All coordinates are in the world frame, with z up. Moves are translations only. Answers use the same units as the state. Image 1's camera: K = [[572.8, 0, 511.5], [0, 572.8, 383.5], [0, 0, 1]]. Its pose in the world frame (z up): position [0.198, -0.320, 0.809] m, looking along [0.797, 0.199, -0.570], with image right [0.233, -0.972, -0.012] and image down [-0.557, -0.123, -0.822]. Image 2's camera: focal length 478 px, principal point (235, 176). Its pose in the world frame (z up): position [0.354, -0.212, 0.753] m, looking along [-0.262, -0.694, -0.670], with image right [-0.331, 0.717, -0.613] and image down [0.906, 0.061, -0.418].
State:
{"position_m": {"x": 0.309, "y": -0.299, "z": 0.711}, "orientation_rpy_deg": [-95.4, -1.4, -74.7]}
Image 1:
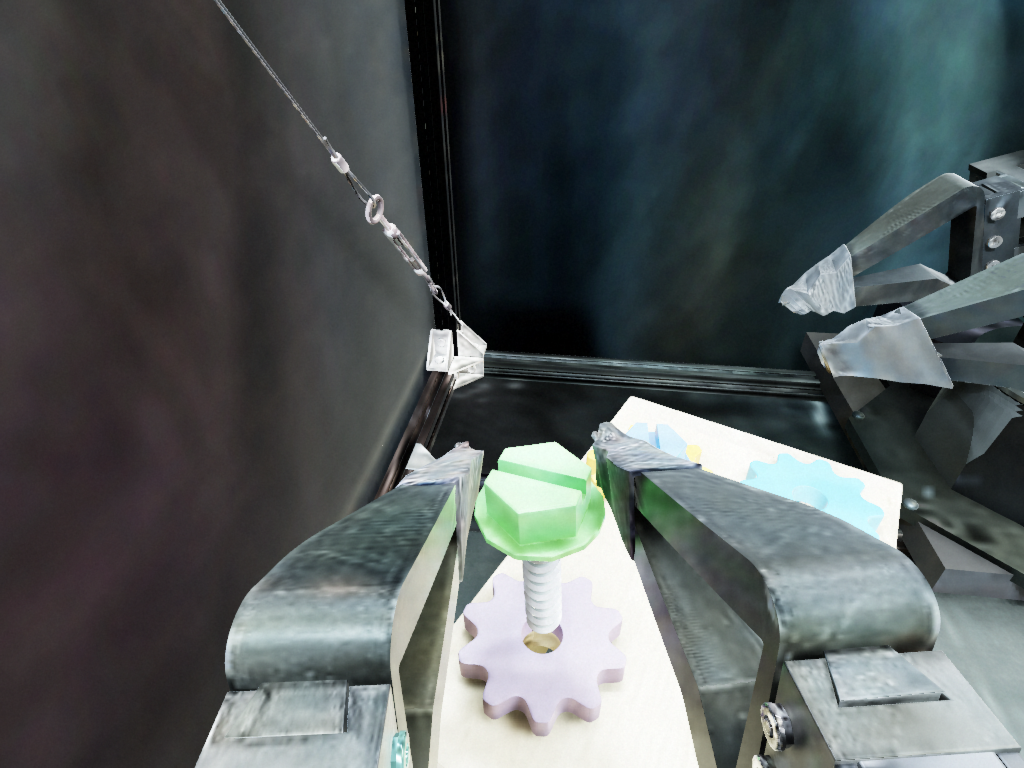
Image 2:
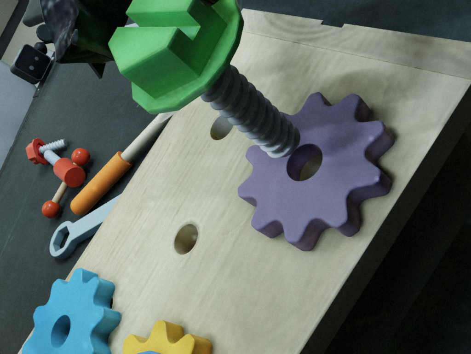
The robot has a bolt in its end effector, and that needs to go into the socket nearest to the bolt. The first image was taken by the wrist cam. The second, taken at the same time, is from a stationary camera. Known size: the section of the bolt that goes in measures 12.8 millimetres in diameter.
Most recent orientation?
[-95.4, -1.4, -74.7]
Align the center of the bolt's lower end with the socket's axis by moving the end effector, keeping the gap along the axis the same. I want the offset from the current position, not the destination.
{"x": 0.002, "y": 0.001, "z": 0.000}
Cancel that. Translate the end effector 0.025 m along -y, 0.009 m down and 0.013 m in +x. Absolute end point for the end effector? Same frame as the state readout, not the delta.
{"x": 0.322, "y": -0.324, "z": 0.702}
